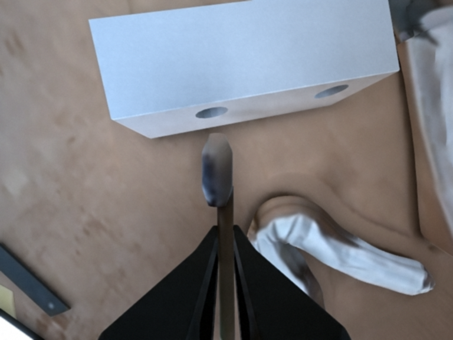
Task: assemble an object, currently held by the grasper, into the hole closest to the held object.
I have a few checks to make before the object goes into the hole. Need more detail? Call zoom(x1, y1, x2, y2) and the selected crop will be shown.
zoom(140, 80, 300, 240)
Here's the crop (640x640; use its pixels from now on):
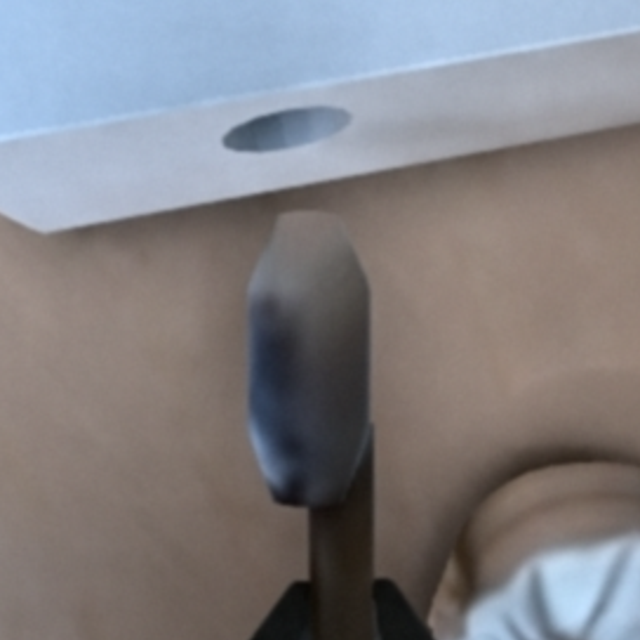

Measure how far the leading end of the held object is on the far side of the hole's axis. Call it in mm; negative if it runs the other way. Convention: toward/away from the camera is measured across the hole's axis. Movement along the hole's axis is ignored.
1.5

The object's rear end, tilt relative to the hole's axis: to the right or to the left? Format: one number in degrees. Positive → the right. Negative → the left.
-11

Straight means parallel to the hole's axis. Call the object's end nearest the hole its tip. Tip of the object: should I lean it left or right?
Left.

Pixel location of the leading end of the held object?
[308, 216]

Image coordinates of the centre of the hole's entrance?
[287, 131]

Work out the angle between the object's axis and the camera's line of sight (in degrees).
80°

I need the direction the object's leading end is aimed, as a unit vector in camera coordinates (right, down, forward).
[-0.01, -1.00, -0.02]

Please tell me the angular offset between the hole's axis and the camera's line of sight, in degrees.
74°

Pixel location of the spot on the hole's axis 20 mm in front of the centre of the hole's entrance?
[316, 269]

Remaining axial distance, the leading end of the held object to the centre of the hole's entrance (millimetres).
12.1 mm

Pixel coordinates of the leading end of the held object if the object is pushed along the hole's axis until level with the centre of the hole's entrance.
[291, 133]

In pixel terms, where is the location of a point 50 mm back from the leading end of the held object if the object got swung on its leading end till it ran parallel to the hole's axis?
[377, 550]

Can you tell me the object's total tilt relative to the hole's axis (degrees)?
11°
